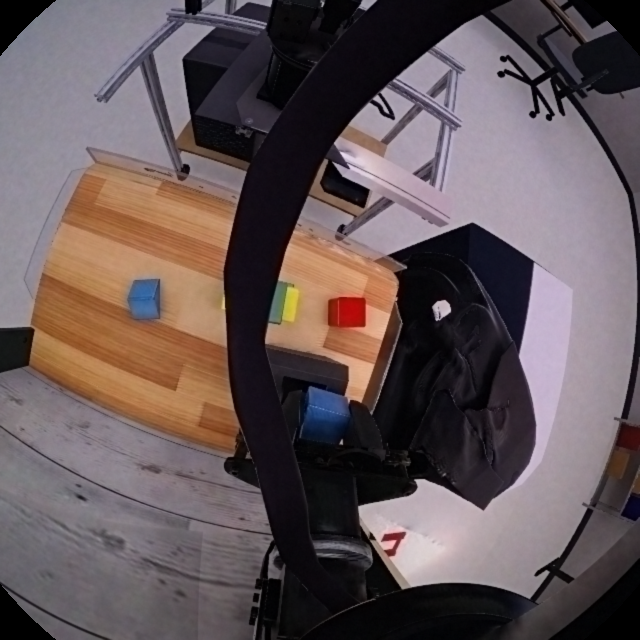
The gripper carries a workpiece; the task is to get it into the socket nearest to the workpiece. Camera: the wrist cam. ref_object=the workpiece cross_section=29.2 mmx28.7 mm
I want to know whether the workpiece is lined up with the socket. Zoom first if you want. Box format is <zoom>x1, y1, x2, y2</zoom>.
<zoom>270, 340, 420, 490</zoom>
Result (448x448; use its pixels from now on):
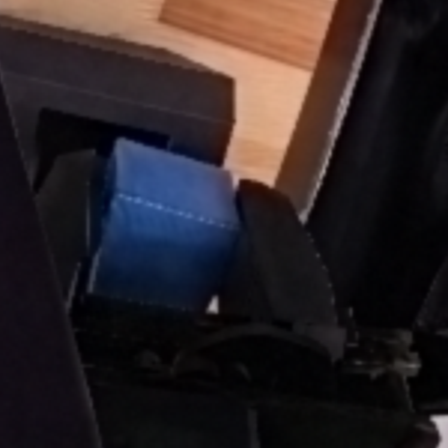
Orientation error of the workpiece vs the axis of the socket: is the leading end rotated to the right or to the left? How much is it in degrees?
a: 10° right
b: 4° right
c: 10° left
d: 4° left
d
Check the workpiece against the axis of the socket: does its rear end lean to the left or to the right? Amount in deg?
right, 4°
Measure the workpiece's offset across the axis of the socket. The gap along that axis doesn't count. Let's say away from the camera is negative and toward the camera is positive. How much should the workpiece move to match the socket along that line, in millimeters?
-5.9 mm
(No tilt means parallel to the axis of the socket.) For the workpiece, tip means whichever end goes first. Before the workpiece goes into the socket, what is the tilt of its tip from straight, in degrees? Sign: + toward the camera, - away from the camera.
-9°
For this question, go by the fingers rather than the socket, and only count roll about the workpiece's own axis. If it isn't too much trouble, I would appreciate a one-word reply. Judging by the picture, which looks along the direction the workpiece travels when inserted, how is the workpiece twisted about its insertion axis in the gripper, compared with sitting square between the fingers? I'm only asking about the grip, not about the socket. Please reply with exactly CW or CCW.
CW
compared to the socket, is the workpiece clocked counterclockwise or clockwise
clockwise
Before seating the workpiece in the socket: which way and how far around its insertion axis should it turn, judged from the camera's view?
counterclockwise 8°
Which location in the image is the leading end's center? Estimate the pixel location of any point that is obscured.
(156, 203)
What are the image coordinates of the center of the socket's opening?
(95, 175)
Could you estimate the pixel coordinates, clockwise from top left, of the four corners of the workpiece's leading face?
(118, 134), (232, 169), (191, 266), (81, 233)
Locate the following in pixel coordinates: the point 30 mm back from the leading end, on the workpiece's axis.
(158, 265)
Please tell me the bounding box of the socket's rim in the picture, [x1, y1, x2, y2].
[23, 106, 173, 239]
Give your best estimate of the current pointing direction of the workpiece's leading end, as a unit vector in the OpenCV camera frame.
[-0.01, -0.16, 0.99]
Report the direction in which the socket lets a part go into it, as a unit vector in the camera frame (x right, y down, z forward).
[0.09, -0.30, 0.95]
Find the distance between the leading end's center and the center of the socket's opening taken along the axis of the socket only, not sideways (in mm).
15.1 mm
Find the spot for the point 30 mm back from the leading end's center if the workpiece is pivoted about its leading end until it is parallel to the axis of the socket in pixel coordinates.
(144, 282)
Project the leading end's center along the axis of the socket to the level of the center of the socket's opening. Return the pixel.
(160, 169)
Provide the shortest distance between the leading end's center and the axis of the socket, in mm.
17.4 mm
